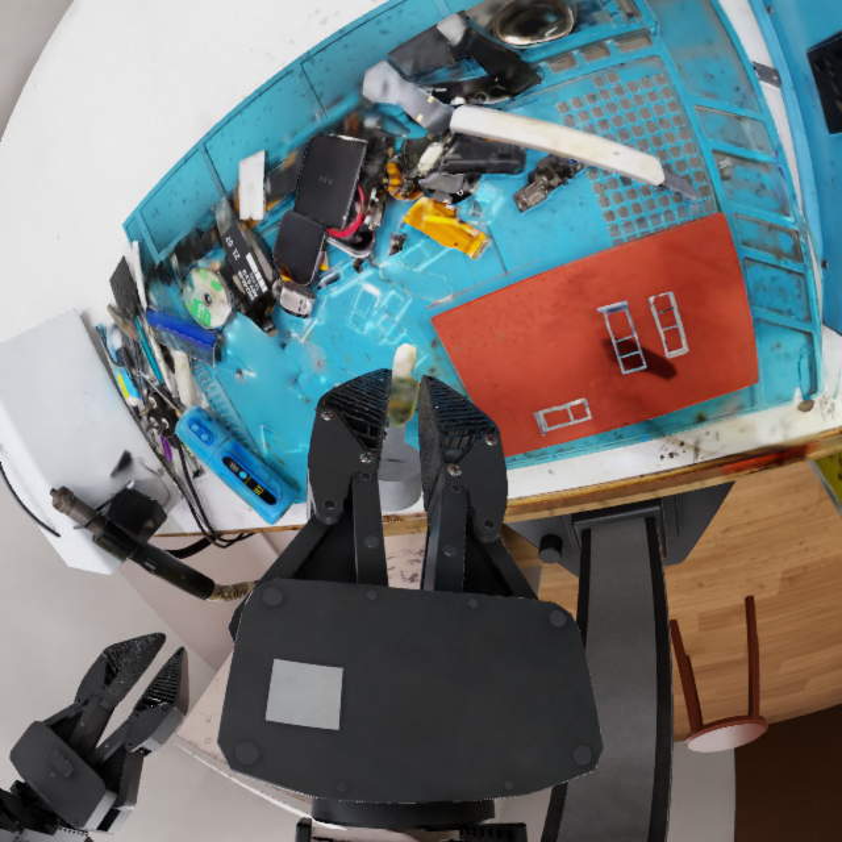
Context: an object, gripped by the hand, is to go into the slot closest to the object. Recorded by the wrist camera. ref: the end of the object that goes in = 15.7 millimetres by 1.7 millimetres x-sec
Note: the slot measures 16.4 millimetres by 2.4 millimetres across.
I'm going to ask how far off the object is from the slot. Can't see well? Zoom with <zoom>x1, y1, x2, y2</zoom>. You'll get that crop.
<zoom>300, 280, 500, 480</zoom>
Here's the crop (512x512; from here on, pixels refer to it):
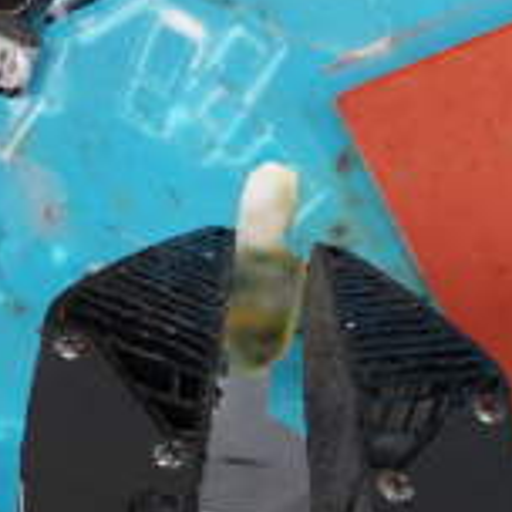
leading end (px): (250, 376)
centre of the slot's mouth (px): (233, 460)
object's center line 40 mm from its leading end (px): (264, 188)
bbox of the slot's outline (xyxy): [194, 454, 273, 467]
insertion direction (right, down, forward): [-0.08, 0.84, 0.54]
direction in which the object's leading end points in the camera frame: [-0.09, 0.86, 0.50]
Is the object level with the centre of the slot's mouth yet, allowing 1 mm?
no
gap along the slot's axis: 19 mm
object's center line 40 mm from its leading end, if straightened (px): (262, 192)
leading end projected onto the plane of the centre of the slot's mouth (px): (246, 451)
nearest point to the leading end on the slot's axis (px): (237, 385)
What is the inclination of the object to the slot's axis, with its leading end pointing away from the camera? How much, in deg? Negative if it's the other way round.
-3
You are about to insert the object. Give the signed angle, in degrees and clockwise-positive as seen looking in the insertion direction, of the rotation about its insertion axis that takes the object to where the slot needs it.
+7°
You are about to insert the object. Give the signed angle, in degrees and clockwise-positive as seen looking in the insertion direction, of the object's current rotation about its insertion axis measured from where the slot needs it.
-7°
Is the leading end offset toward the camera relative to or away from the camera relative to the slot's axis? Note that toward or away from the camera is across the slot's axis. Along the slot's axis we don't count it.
away
